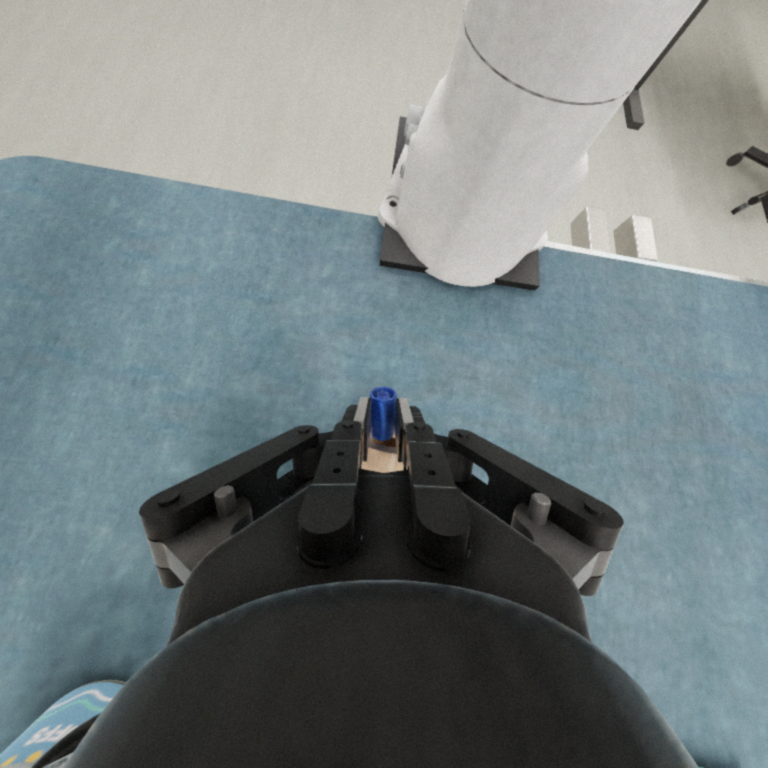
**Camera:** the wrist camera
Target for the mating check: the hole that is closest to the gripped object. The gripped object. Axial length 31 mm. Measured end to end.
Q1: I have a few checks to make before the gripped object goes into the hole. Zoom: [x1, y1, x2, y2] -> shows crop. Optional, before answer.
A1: [330, 370, 430, 470]
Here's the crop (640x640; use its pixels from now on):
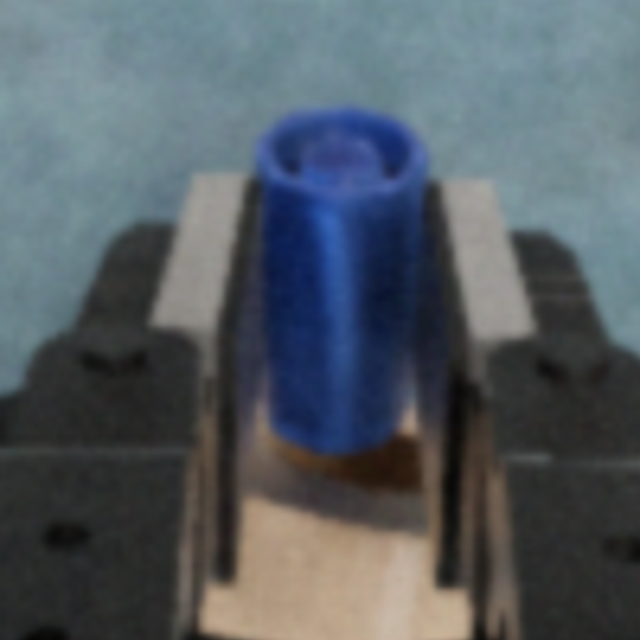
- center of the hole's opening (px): [378, 455]
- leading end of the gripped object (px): [334, 404]
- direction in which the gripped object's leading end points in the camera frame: [-0.02, 0.87, 0.50]
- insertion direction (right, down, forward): [-0.16, 0.98, 0.07]
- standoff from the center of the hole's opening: 5 mm
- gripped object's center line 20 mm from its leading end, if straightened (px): [366, 214]
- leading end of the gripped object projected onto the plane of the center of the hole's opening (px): [327, 448]
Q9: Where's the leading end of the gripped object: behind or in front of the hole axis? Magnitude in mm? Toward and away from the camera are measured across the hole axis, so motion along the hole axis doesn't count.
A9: Can't tell exactly from this view: somewhere between 6 mm in front and 4 mm behind. A closer look or another angle would help.
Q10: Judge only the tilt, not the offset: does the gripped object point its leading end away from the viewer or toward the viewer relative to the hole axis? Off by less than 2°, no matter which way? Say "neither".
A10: away
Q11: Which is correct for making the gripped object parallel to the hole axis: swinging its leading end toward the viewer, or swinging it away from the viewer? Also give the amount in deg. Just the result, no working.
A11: 26° toward
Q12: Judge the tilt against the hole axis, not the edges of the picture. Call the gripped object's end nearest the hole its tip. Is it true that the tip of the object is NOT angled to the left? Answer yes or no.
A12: yes
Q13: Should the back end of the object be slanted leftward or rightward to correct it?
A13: It should be slanted rightward.
